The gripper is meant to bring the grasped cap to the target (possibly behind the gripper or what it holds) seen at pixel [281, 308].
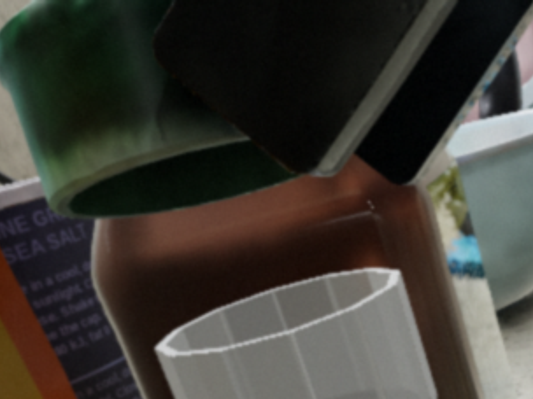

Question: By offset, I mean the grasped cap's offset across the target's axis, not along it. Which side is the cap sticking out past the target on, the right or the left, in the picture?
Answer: left

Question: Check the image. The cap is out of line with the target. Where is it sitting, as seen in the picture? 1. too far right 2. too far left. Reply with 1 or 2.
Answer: 2

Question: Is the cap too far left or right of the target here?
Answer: left

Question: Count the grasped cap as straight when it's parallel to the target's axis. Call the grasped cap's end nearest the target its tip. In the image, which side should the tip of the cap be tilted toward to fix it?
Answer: Right

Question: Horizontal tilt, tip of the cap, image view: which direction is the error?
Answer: Left

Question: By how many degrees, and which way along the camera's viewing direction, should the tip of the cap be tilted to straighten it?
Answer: 13° away from the camera

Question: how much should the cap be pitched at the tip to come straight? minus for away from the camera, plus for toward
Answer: -13°

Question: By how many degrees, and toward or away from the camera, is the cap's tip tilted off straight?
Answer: 13 degrees, toward the camera.
